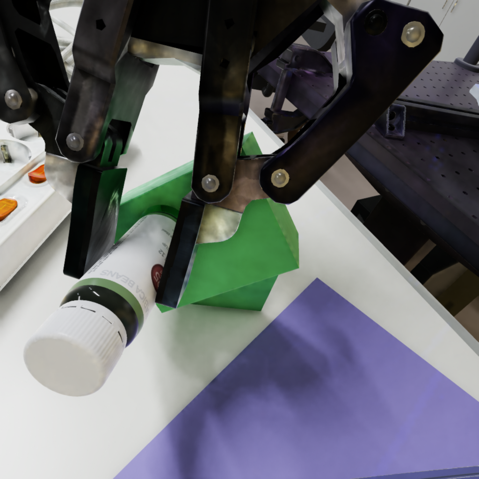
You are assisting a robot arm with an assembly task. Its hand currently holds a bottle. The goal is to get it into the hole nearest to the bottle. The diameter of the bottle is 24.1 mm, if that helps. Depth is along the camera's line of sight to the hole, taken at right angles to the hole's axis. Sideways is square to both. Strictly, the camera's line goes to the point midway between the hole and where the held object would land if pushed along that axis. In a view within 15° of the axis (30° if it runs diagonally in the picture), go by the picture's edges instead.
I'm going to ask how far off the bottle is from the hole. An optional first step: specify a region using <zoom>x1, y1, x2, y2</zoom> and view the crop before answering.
<zoom>30, 180, 260, 410</zoom>
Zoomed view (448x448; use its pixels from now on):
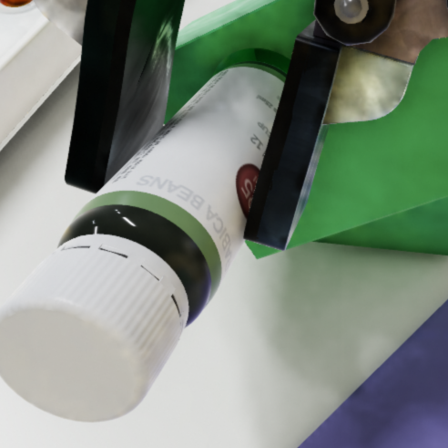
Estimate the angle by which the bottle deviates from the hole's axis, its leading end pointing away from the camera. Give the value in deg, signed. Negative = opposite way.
2
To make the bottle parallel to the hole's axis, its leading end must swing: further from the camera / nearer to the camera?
nearer
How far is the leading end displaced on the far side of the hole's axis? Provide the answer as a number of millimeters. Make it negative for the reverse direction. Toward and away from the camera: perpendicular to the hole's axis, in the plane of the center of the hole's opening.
0.5
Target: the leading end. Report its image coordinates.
(260, 104)
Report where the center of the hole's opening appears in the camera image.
(263, 99)
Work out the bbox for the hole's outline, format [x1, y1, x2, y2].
[210, 48, 316, 147]
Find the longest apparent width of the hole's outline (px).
111 px
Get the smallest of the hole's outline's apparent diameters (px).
92 px
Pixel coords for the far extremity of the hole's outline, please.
(235, 134)
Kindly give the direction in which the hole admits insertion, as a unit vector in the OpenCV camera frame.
[0.14, -0.45, 0.88]
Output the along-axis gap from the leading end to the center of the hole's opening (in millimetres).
1.6 mm
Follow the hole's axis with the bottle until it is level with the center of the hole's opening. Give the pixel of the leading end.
(262, 101)
